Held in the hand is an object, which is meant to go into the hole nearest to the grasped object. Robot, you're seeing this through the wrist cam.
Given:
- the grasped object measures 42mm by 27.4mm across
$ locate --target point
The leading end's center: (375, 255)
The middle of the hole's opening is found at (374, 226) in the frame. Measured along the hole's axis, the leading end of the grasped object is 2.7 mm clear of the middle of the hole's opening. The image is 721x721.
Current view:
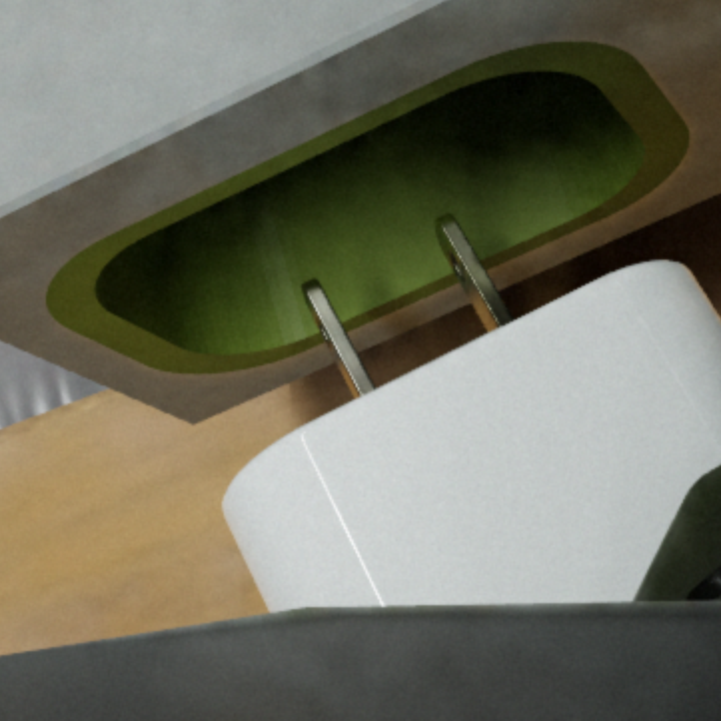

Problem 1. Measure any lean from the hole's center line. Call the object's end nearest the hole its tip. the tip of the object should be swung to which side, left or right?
right
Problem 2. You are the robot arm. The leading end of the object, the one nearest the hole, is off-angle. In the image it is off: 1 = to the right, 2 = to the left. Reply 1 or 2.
2
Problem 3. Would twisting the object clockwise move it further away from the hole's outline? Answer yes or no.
Yes
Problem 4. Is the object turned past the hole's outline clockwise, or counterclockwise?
clockwise
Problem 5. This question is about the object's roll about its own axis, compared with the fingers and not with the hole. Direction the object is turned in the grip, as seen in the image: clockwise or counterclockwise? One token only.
clockwise
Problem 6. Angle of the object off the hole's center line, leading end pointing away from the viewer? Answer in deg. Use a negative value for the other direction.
1.1
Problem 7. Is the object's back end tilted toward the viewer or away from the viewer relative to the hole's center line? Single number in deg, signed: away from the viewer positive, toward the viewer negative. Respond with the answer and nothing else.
-1.1
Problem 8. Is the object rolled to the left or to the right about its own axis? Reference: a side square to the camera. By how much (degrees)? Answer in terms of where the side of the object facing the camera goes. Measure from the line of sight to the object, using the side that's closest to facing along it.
Right, 6.8 degrees
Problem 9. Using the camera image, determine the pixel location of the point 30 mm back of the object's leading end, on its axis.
(542, 557)
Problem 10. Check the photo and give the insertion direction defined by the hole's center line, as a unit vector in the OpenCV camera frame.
[-0.27, -0.86, 0.43]
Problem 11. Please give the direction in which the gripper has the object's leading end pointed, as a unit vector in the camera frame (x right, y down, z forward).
[-0.44, -0.78, 0.44]
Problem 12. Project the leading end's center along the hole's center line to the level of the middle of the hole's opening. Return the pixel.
(367, 227)
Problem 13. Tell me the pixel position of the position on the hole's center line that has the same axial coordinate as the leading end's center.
(383, 253)
